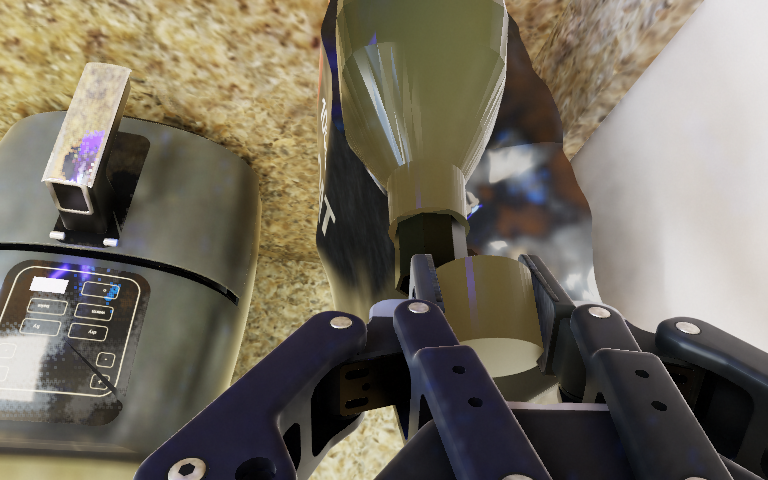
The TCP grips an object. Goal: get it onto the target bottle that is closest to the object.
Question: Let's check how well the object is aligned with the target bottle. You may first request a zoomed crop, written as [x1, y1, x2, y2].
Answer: [350, 100, 640, 390]
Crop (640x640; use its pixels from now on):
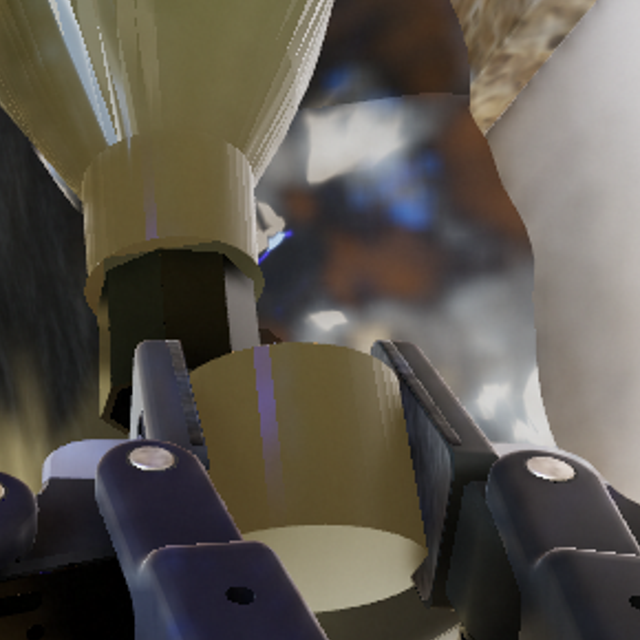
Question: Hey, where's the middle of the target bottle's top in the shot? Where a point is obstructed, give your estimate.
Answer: (182, 408)
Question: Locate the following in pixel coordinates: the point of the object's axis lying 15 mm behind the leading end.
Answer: (293, 497)
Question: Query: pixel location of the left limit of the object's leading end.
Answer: (169, 407)
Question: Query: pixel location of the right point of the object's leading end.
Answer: (399, 390)
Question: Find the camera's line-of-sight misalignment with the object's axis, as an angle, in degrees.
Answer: 62
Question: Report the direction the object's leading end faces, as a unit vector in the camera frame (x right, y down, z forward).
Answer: [0.01, -0.83, 0.55]
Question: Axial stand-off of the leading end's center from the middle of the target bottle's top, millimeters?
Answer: 8.5 mm
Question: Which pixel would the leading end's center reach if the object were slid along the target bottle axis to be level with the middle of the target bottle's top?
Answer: (276, 347)
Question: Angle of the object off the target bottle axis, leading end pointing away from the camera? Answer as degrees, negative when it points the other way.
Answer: 1
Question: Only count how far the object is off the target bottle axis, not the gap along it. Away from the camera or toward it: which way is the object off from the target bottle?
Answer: toward
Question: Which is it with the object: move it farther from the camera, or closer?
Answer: Move it farther from the camera, 16.6 mm.
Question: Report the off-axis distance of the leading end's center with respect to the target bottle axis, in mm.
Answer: 22.4
